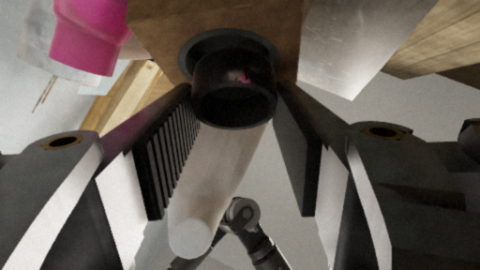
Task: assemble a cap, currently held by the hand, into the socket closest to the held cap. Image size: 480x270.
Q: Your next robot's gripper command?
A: Tilt the cap's back end 6° away from the camera, pivoting on its leading end. Shift the cap 2.2 mm left and 1.8 mm toward the camera. Then slide it straight in.
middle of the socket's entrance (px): (229, 66)
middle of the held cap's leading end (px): (234, 76)
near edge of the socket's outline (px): (228, 34)
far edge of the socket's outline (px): (229, 89)
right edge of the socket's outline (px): (272, 66)
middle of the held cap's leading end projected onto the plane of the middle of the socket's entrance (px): (234, 68)
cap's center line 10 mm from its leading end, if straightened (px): (234, 96)
